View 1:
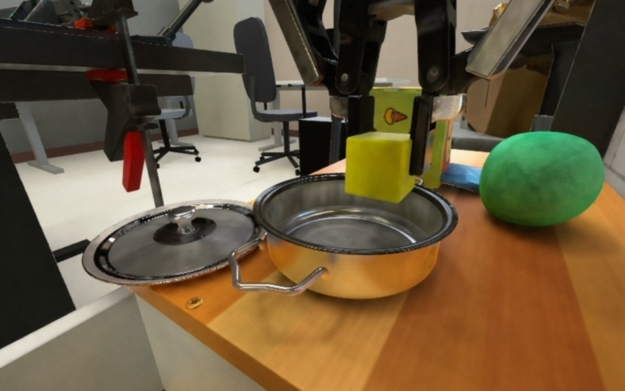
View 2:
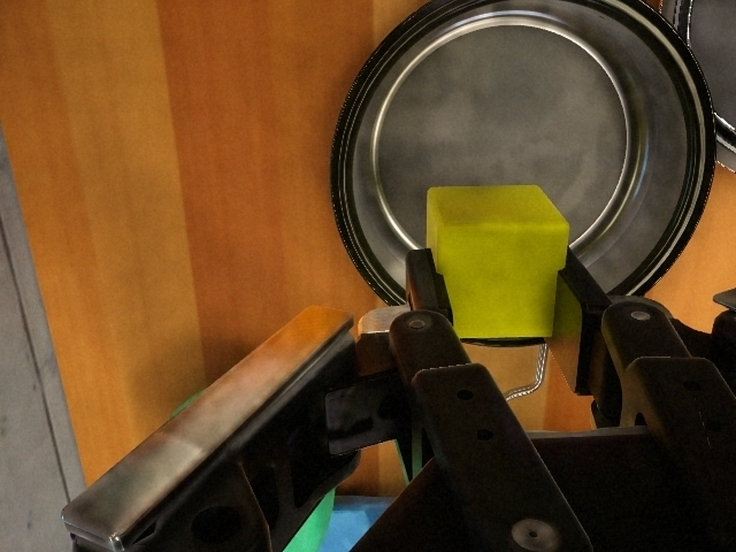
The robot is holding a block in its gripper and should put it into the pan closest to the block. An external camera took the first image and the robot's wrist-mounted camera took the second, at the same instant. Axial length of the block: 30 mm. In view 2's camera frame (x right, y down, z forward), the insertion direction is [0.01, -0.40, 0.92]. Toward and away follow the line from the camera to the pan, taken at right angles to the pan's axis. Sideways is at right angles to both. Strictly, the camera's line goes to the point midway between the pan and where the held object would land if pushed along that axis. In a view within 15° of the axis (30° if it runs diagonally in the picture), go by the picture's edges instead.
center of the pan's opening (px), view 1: (350, 200)
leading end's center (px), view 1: (380, 191)
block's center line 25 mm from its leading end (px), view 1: (383, 144)
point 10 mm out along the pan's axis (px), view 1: (351, 181)
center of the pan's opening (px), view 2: (520, 180)
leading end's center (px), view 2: (480, 236)
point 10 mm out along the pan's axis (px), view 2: (529, 191)
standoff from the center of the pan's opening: 2.3 mm
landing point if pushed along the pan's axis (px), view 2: (479, 233)
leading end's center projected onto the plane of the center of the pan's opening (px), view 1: (379, 195)

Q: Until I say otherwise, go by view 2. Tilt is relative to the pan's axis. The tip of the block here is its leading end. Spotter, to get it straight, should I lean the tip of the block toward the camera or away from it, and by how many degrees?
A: Away from the camera, 2°

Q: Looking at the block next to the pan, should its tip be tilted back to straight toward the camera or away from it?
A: Its tip should be tilted back away from the camera.

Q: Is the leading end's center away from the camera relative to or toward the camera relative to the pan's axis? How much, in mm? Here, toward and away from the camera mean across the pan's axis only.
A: away, 7.3 mm

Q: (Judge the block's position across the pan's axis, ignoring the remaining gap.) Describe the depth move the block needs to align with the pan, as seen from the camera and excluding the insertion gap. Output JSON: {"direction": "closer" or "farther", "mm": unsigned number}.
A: {"direction": "closer", "mm": 7.3}

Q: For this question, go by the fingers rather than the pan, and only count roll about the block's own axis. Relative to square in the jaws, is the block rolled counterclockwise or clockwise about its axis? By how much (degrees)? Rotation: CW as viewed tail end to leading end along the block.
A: clockwise, 1 degree

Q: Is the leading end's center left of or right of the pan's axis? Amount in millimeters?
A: left, 16.4 mm

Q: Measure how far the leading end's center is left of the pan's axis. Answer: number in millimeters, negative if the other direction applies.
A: 16.4
